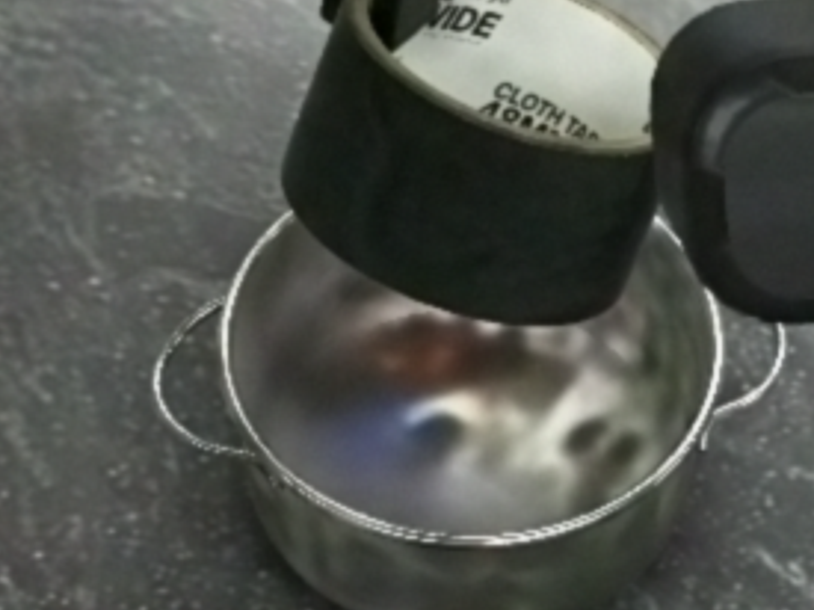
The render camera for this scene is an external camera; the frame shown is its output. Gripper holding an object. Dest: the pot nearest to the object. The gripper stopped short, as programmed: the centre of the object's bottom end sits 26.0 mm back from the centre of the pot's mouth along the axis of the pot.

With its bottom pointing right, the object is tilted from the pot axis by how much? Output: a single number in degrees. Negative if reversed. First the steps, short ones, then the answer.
Bottom at (454, 222)
30 mm back along its center line: (495, 116)
If it were straight, that would be at (456, 137)
The difference has a component of 38.7 px right
At about 4.27 px/mm, that's 38.7 / 4.27 = 9.1 mm
Its top leans asin(9.1 / 30) = 18° that way, so its bottom points left
Answer: -18

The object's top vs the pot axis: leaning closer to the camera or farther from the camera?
farther

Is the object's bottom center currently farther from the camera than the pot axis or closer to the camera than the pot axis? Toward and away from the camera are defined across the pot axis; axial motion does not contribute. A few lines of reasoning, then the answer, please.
Bottom at (454, 222), pot at (470, 339)
Gap along the axis ≈ 26.0 mm
Pushed straight in, it lands at (453, 292)
Its miss has a component of 47.4 px farther from the camera
Scale that way ≈ 3.17 px/mm
Offset = 47.4 / 3.17 = 15.0 mm
Answer: farther
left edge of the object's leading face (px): (279, 170)
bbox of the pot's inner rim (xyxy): [229, 159, 712, 533]
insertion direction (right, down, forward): [0.01, 0.63, 0.78]
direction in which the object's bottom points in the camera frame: [-0.30, 0.81, 0.51]
